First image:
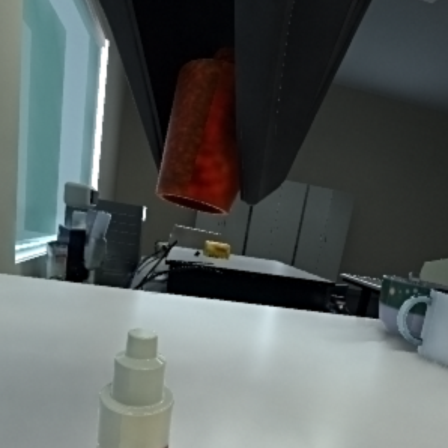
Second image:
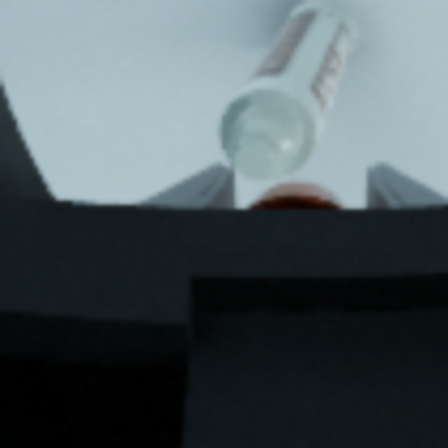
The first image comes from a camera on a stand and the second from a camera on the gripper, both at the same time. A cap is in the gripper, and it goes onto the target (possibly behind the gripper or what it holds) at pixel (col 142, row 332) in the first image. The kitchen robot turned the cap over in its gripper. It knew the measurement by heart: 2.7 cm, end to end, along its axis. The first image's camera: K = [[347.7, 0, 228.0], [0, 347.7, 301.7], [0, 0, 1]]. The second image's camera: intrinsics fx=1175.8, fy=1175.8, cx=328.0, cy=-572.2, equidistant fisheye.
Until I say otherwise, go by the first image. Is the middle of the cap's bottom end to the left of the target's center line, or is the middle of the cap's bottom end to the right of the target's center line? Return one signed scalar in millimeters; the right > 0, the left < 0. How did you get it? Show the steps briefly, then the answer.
Leading end at (193, 205), target at (142, 332)
Gap along the axis ≈ 29.2 mm
Pushed straight on, it lands at (173, 347)
Its miss has a component of 32.5 px to the right
Scale that way ≈ 4.66 px/mm
Offset = 32.5 / 4.66 = 7.0 mm
So: 7.0
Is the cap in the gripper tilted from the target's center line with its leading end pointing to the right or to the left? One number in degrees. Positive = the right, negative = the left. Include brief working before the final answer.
Leading end at (193, 205)
20 mm back along its center line: (218, 98)
If it were straight, that would be at (208, 91)
The difference has a component of 11.5 px to the right
At about 5.51 px/mm, that's 11.5 / 5.51 = 2.1 mm
Its rear end leans asin(2.1 / 20) = 6° that way, so its leading end points to the left
So: -6
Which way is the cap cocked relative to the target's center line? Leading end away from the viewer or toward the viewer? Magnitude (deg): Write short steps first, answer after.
Leading end at (193, 205)
20 mm back along its center line: (218, 98)
If it were straight, that would be at (208, 91)
The difference has a component of 3.3 px away from the viewer
At about 1.92 px/mm, that's 3.3 / 1.92 = 1.7 mm
Its rear end leans asin(1.7 / 20) = 5° that way, so its leading end points toward the viewer
So: 5 deg toward
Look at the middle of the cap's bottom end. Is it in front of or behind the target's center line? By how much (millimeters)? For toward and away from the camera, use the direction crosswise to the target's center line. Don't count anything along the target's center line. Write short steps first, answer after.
The first image: leading end at (193, 205), target at (142, 332)
The second image: leading end at (300, 229), target at (253, 161)
Let g be the gap along the axis, d the offset away from the first image's camera, and s the offset to the right in the first image
s ≈ 7.0 mm
In the first image it looks 25.2 mm out along the axis: 0.95 g + 0.33 d - 0.01 s = 25.2
In the second image it looks 9.7 mm across the axis (right is positive): -0.89 d + 0.46 s = 9.7
Solving: g = 29.1 mm, d = -7.3 mm
So: 7.3 mm in front
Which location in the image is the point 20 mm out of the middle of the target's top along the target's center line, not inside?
(152, 244)
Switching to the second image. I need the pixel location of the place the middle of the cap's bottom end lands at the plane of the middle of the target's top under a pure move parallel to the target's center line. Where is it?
(316, 167)
